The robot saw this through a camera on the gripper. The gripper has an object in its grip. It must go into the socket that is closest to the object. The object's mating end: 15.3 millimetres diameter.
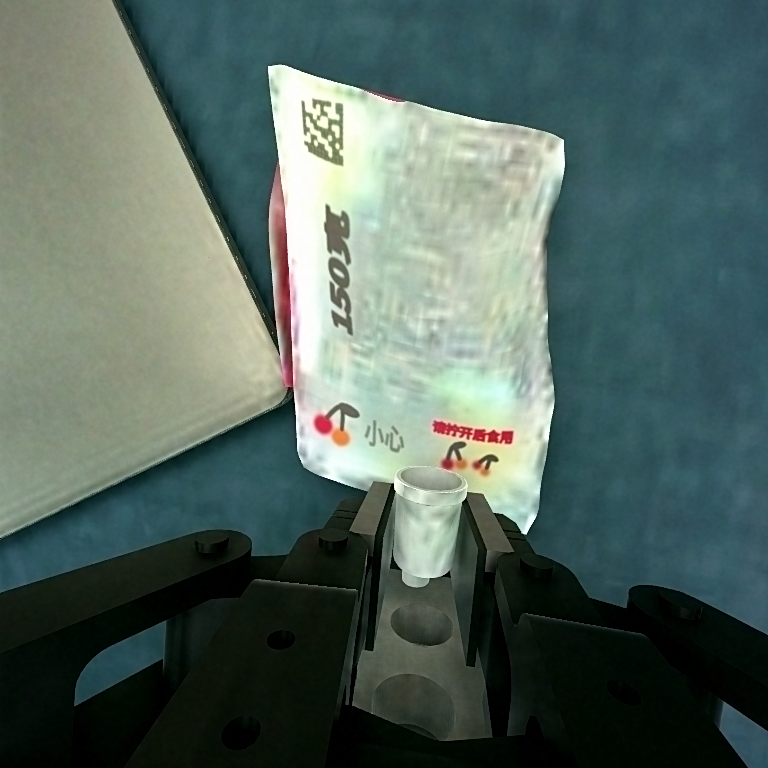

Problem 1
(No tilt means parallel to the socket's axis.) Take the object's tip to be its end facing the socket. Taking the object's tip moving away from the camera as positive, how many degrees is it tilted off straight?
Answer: 5°

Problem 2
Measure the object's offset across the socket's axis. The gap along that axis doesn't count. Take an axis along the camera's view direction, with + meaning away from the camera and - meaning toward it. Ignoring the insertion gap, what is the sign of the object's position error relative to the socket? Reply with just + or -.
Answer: +

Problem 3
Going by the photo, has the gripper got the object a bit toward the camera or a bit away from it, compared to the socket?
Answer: A bit away from the camera, 9 mm.

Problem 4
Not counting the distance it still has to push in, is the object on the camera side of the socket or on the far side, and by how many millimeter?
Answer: On the far side, 9 mm.
